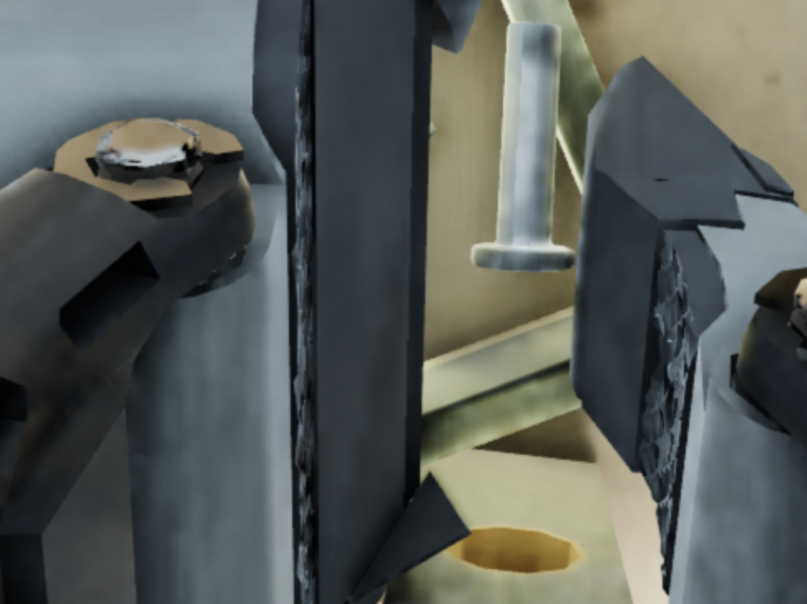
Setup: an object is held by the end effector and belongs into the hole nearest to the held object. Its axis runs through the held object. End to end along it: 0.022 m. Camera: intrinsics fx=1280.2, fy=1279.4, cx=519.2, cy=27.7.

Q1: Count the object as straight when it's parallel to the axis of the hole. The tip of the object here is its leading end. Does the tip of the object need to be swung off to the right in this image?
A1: No.
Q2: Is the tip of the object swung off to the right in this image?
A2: Yes.
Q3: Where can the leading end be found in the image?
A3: (522, 266)
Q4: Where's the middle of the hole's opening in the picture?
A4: (512, 549)
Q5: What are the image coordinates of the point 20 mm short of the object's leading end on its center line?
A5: (533, 49)
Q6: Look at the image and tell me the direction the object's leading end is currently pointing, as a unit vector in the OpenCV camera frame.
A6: [-0.05, 1.00, -0.07]
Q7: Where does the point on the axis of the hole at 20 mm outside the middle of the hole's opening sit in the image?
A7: (537, 327)
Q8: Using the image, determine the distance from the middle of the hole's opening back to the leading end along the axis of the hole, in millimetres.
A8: 25.4 mm
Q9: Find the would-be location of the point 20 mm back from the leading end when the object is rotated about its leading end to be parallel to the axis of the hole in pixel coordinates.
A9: (547, 51)
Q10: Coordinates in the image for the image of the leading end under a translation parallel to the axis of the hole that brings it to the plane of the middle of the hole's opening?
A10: (490, 548)
